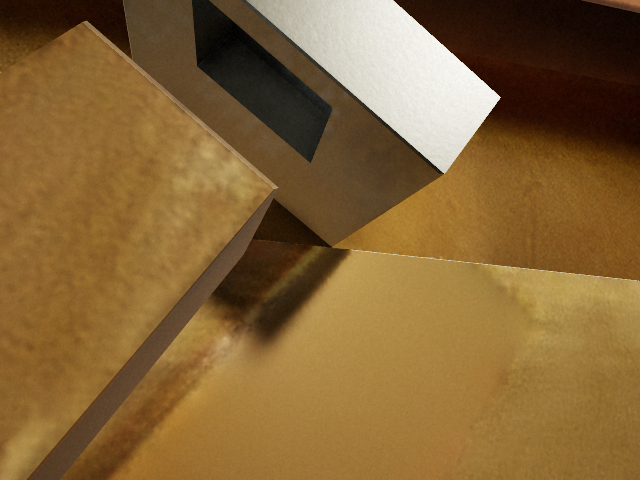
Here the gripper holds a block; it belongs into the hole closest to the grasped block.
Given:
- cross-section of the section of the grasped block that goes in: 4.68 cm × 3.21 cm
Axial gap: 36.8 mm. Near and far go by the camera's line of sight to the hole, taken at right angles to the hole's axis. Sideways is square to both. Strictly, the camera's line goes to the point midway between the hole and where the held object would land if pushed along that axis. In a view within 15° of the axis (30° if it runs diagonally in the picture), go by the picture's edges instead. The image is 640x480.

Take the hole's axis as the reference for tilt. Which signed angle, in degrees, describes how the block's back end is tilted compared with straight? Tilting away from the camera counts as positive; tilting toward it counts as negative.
-13°
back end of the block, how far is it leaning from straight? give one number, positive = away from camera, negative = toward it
-13°
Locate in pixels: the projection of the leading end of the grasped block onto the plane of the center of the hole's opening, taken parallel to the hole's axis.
(289, 40)
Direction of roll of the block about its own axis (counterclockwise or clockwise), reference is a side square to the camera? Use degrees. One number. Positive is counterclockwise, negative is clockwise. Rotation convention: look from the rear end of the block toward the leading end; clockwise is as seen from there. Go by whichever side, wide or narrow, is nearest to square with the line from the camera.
14
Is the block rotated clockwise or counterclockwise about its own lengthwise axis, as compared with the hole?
Clockwise
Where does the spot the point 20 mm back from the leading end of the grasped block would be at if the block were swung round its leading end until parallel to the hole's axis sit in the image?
(104, 227)
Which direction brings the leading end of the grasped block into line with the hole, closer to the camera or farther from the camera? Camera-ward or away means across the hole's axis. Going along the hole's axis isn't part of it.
Farther
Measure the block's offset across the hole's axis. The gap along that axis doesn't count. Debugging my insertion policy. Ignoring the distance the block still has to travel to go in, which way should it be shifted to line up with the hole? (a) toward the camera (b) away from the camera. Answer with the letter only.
b
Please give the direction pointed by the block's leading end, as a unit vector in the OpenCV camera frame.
[0.51, -0.67, 0.53]
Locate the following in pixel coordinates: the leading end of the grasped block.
(177, 154)
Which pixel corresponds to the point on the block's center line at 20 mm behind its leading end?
(103, 219)
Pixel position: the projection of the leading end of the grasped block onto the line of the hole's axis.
(164, 180)
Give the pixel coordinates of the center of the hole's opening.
(258, 85)
